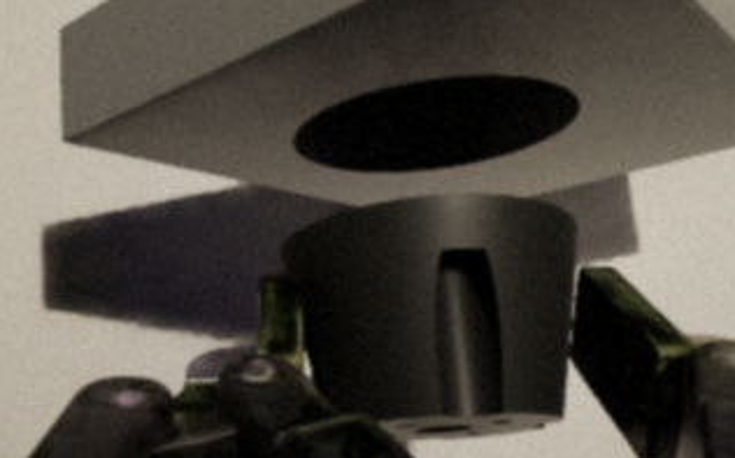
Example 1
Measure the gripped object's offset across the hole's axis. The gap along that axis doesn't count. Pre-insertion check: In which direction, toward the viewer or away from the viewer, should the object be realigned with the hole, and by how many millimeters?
Away from the viewer, 8 mm

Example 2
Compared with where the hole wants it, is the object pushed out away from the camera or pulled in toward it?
Pulled in

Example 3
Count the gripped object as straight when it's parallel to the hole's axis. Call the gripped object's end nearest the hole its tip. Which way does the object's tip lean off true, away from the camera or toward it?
Away

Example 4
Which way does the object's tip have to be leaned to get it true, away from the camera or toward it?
Toward

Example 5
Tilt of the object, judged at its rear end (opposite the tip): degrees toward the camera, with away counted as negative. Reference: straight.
8°

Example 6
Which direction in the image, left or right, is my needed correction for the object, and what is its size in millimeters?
Right, 5 mm

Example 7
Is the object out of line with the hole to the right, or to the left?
left
